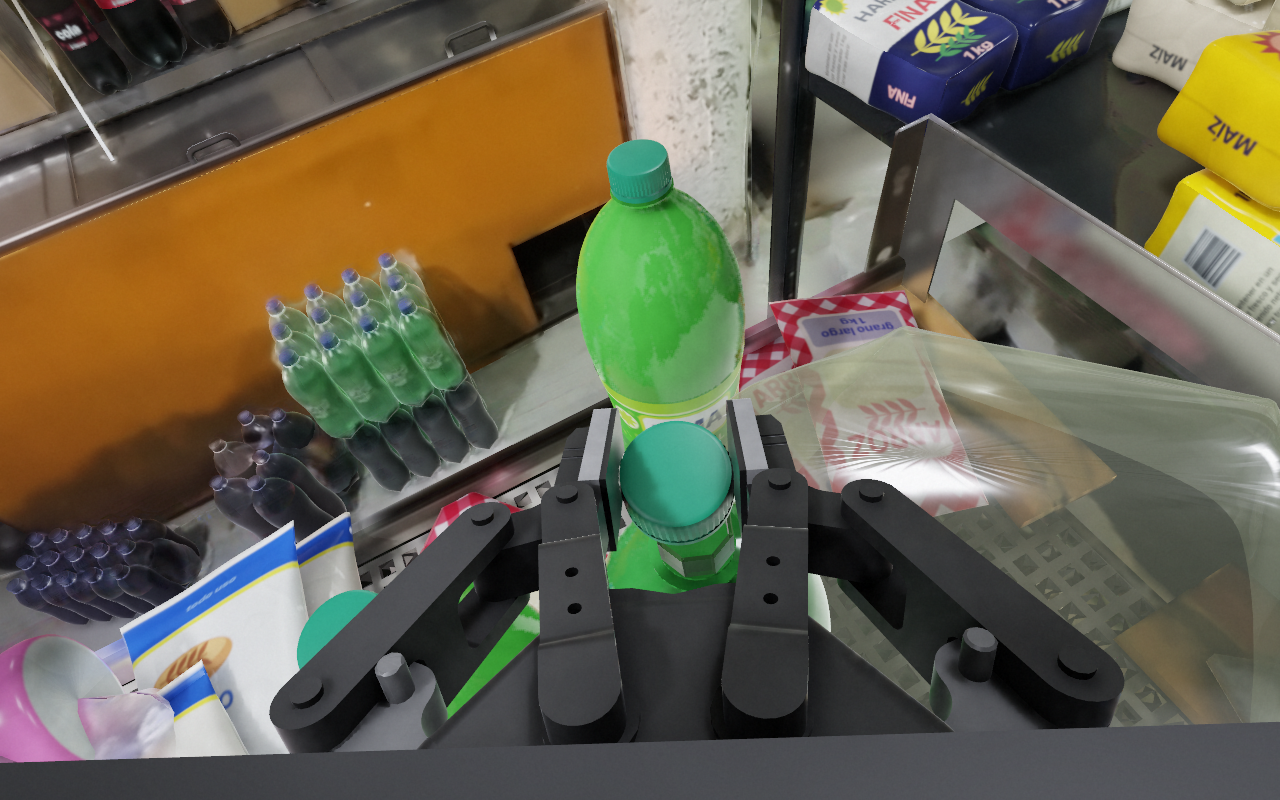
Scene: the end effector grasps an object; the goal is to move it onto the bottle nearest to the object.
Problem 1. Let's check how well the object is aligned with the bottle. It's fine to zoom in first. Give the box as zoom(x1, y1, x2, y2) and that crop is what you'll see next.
zoom(560, 390, 800, 630)
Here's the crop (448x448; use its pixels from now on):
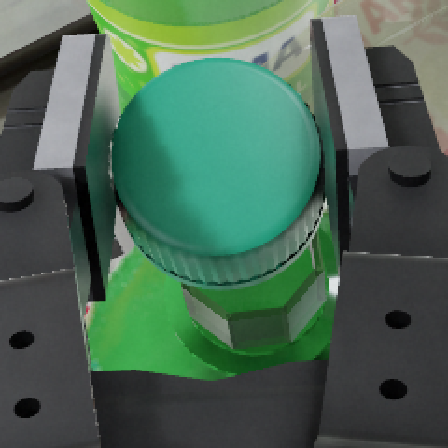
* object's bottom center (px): (221, 188)
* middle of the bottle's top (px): (248, 250)
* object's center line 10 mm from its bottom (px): (217, 166)
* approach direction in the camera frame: [0.14, 0.58, 0.80]

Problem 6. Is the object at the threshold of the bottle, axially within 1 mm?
no
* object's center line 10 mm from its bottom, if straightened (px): (215, 155)
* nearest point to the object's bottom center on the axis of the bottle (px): (235, 175)

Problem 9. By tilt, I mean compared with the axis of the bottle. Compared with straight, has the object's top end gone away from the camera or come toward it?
Toward

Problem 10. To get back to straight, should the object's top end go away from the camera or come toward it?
Away

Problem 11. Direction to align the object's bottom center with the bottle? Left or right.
right

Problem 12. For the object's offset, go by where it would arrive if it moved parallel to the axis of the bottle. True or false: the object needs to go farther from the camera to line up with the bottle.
True

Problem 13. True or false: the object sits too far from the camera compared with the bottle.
False
